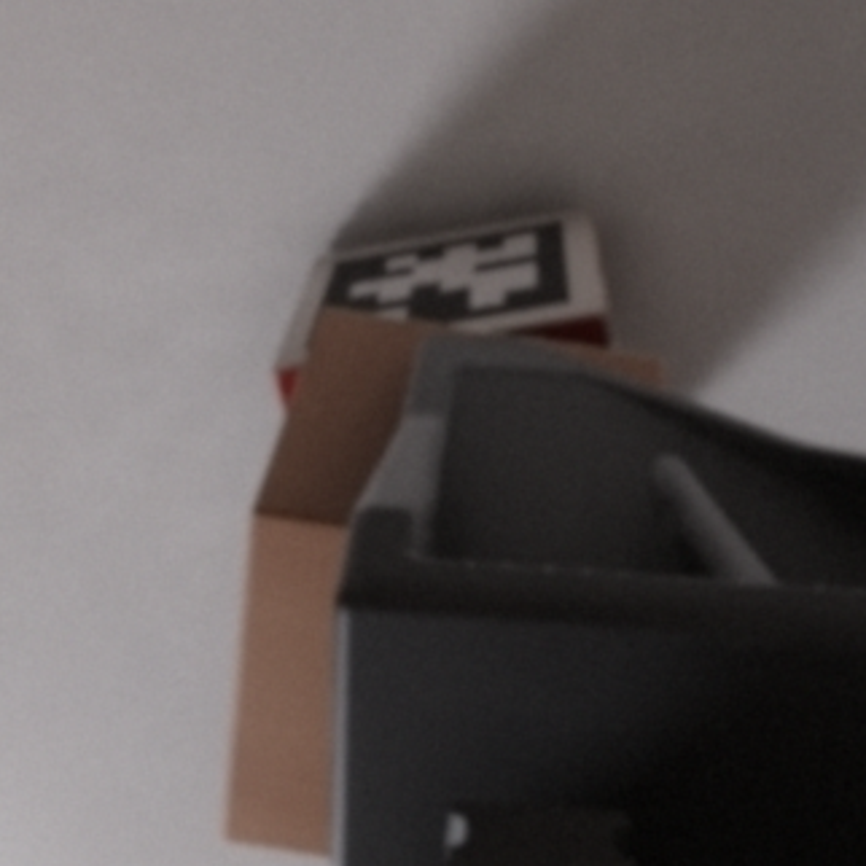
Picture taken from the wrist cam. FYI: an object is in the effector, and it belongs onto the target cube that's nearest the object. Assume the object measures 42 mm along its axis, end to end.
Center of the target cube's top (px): (469, 493)
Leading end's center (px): (471, 475)
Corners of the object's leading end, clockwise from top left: (323, 302), (669, 355), (608, 633), (292, 584)
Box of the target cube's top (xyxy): [266, 308, 664, 660]
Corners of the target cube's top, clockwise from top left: (266, 369), (608, 308), (664, 611), (343, 660)
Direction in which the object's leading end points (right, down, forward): [0.08, -0.39, 0.92]
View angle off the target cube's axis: 28.0°
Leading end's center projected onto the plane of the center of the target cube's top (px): (472, 464)

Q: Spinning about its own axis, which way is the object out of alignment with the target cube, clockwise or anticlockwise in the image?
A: It's out clockwise.

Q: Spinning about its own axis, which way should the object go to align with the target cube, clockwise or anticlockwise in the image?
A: It should go anticlockwise.

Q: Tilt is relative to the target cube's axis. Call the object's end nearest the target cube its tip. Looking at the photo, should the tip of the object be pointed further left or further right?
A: It should be pointed further left.

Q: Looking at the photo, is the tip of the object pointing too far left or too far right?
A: It's pointing too far right.

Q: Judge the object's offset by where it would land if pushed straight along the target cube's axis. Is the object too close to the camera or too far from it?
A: Too close

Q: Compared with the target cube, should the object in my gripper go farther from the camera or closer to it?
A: It should go farther from the camera.

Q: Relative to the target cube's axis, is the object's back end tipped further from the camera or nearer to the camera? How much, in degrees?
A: Further, 4.3°
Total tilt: 4.6°
